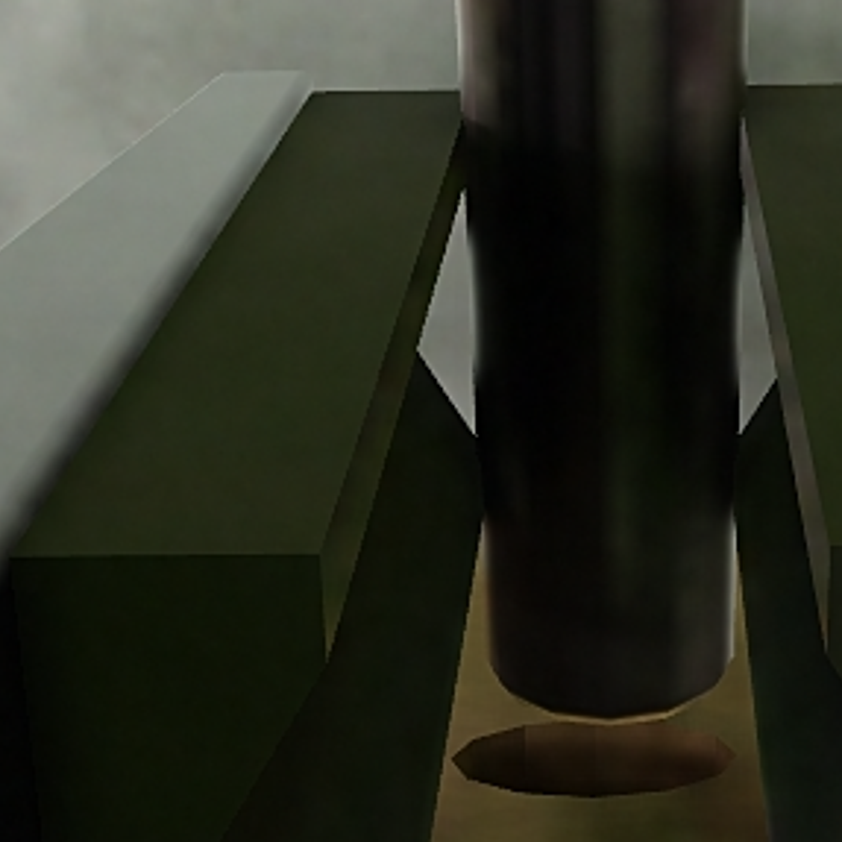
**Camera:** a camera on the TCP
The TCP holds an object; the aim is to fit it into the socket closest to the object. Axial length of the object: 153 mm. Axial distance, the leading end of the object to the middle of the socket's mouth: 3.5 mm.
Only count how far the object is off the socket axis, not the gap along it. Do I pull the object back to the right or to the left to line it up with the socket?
left
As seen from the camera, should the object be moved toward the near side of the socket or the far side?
near
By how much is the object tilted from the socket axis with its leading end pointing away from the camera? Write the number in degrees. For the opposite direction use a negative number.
+15
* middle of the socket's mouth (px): (593, 756)
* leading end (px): (610, 681)
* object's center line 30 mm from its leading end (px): (604, 119)
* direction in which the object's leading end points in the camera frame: [0.02, 0.78, 0.62]
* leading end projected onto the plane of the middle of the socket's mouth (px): (610, 745)
